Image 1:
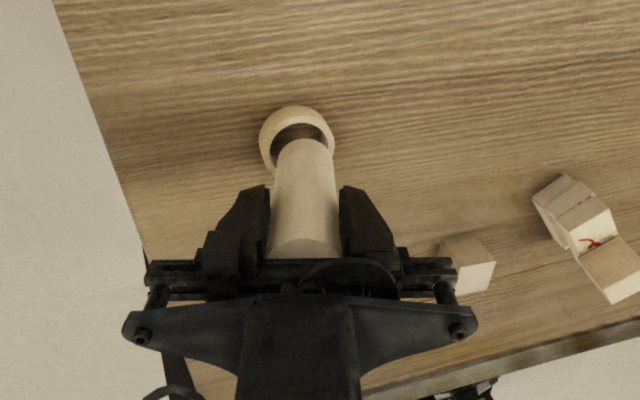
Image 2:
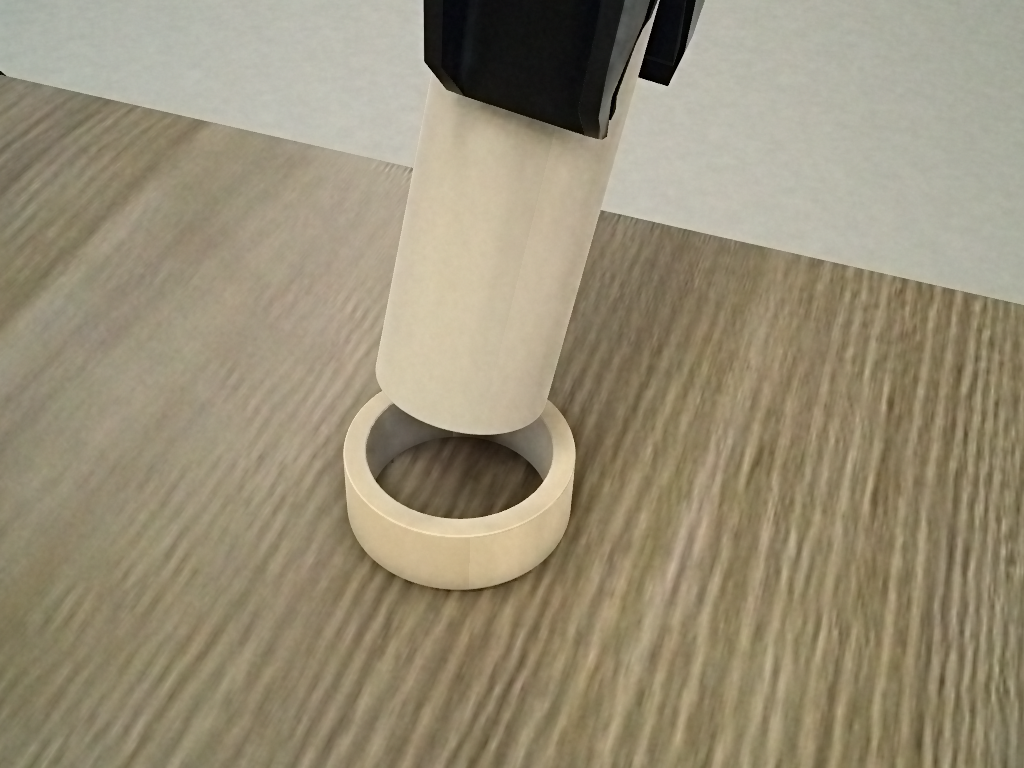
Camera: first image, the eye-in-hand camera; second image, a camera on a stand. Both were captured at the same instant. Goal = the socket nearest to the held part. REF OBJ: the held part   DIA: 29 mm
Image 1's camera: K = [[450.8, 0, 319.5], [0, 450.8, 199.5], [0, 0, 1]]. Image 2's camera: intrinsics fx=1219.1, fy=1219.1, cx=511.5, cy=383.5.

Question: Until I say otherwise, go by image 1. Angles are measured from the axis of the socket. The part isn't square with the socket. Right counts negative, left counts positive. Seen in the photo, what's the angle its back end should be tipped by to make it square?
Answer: -10°

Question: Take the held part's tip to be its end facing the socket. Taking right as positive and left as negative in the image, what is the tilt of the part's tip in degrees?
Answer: 10°

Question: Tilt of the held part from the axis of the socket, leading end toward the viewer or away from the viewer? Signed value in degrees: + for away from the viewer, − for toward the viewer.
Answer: 10

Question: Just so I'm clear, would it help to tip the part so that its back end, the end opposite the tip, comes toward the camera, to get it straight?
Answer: No

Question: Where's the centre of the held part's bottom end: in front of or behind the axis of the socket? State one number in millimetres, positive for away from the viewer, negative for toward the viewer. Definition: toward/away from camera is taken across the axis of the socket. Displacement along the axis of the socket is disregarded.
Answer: 0
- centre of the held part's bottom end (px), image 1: (305, 164)
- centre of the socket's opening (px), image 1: (299, 150)
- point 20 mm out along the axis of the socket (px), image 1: (307, 168)
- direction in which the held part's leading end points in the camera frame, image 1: [-0.02, -0.49, 0.87]
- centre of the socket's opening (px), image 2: (459, 446)
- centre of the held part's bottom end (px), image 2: (461, 383)
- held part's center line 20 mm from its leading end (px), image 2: (485, 279)
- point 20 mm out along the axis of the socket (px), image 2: (460, 362)
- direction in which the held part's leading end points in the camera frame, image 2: [-0.22, 0.82, 0.53]
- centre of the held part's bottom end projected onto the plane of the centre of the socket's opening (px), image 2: (460, 446)
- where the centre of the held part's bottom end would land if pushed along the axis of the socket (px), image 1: (299, 150)
